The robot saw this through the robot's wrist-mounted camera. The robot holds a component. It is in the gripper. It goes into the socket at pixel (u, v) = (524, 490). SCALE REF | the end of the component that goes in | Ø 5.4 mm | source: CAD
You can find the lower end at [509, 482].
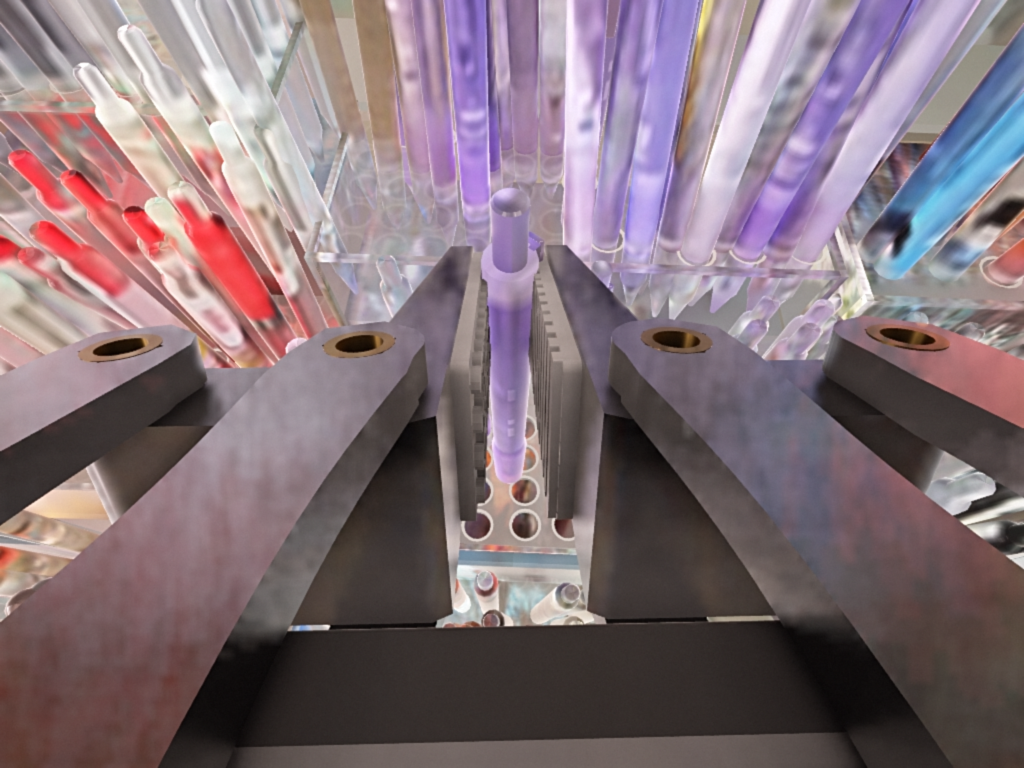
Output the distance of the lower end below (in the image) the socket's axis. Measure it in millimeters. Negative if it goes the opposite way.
2.8

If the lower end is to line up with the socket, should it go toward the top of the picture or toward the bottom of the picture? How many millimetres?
up, 2.8 mm

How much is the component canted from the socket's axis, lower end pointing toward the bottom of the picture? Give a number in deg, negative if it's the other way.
0

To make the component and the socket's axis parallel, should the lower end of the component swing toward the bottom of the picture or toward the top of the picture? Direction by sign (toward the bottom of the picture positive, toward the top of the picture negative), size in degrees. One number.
0

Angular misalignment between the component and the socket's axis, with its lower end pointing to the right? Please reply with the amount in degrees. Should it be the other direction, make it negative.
0
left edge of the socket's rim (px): [511, 490]
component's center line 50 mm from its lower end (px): [509, 436]
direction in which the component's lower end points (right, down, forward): [-0.01, 0.46, 0.89]
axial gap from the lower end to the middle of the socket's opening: 22.7 mm
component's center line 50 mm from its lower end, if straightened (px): [509, 438]
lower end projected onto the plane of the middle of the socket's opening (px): [508, 496]
